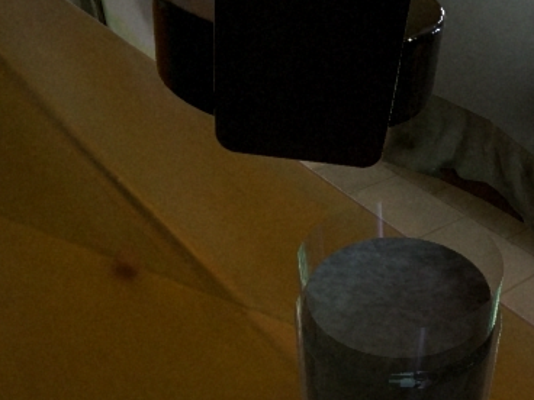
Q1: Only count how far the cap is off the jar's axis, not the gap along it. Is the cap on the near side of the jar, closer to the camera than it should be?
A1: No

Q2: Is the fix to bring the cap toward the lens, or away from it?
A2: Toward the lens, 7.2 mm.

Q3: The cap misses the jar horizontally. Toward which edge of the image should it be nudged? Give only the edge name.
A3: right

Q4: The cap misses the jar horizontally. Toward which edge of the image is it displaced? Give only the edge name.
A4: left

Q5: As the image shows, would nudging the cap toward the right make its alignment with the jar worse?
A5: No

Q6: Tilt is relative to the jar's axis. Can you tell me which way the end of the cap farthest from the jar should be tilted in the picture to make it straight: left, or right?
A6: Left

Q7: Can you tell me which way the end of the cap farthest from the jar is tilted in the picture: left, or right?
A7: Right
